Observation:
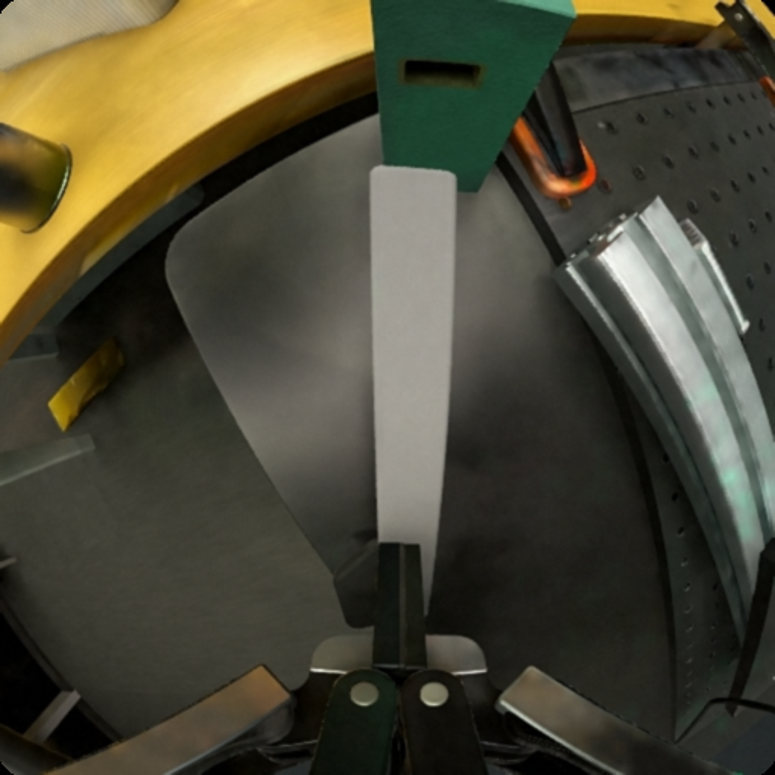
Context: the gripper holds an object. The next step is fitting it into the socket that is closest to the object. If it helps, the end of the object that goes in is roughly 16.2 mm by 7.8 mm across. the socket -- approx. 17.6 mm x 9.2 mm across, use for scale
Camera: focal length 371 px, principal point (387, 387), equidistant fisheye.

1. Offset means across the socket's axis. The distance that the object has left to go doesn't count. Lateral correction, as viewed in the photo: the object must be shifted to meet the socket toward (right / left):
Right

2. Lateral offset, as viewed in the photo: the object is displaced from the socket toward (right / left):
Left

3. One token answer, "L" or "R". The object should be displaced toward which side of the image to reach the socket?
R

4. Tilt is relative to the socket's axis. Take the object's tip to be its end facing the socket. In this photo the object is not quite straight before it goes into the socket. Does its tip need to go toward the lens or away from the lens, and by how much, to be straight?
Away from the lens, 15°

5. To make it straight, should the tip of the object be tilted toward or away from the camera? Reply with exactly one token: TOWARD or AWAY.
AWAY

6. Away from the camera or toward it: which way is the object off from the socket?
toward

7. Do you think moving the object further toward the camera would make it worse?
Yes

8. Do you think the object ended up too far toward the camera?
Yes
